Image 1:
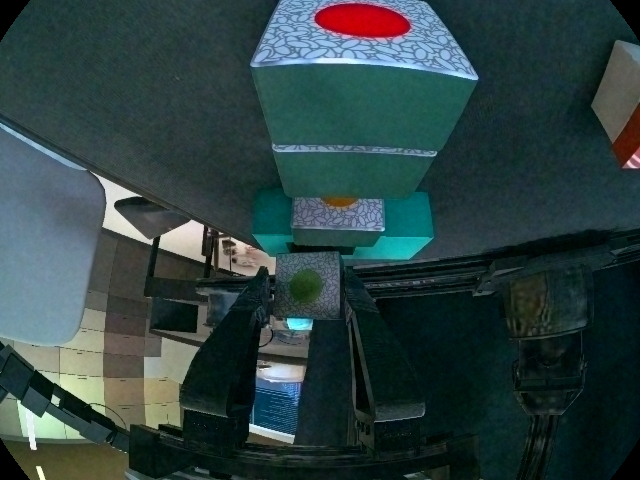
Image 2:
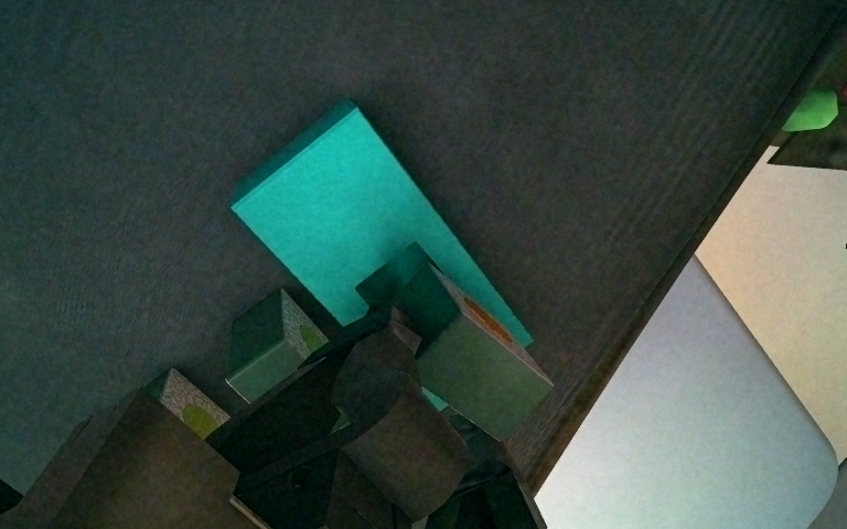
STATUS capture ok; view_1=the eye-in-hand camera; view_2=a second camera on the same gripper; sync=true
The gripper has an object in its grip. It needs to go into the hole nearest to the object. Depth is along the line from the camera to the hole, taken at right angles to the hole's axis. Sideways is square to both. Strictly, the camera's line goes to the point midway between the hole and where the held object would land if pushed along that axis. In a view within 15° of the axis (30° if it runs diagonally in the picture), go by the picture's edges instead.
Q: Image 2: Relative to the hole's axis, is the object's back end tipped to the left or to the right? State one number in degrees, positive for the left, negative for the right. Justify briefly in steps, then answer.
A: Leading end at (445, 319)
30 mm back along its center line: (475, 368)
If it were straight, that would be at (474, 369)
The difference has a component of 1.1 px to the right
At about 3.8 px/mm, that's 1.1 / 3.8 = 0.3 mm
Its back end leans asin(0.3 / 30) = 1° that way, so its leading end points to the left
Answer: -1

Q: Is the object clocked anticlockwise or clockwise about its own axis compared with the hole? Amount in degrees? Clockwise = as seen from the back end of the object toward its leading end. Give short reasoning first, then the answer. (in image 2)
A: Across its leading end, its midline runs from (423, 343) to (468, 294)
Matched to the hole, that would run from (419, 339) to (472, 298)
So it's rolled about 11° anticlockwise
Answer: anticlockwise, 11°

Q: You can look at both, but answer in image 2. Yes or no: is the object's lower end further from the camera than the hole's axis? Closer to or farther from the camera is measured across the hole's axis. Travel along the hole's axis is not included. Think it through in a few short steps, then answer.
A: Image 2: leading end at (445, 319), hole at (422, 308)
Image 1: leading end at (311, 256), hole at (321, 249)
Let g be the gap along the axis, d the offset away from image 2's camera, and s the offset to the right in image 2
s ≈ 4.7 mm
In image 2 it looks 6.2 mm out along the axis: 0.48 g + 0.88 d - 0.02 s = 6.2
In image 1 it looks 4.5 mm out along the axis: 0.96 g - 0.04 d + 0.29 s = 4.5
Solving: g = 3.5 mm, d = 5.3 mm
Answer: yes

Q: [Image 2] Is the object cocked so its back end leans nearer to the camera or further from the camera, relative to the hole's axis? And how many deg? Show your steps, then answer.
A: If it were straight, the object would be seen about 30° from end-on
It's seen about 30° from end-on
Its back end leans 30 - 30 = 0°
Answer: 0°

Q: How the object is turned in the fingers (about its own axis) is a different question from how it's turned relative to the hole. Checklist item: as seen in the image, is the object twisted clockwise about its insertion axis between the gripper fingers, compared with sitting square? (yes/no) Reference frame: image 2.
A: No
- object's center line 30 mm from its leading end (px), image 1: (309, 307)
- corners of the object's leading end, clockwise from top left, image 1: (275, 252), (339, 250), (343, 259), (287, 261)
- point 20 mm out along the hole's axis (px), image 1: (320, 283)
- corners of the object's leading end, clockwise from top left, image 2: (426, 259), (507, 327), (463, 373), (379, 311)
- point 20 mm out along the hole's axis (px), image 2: (437, 338)
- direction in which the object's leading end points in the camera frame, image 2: [-0.23, -0.34, 0.91]
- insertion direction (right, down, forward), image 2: [-0.22, -0.35, 0.91]
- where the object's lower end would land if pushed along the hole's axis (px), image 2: (442, 314)
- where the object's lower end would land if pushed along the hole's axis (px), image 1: (311, 250)

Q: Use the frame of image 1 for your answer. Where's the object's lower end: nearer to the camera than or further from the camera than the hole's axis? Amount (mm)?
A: further, 4.0 mm

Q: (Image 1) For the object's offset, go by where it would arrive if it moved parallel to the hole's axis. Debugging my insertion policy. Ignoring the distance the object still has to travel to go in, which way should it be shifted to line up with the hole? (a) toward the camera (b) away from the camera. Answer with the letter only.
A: a
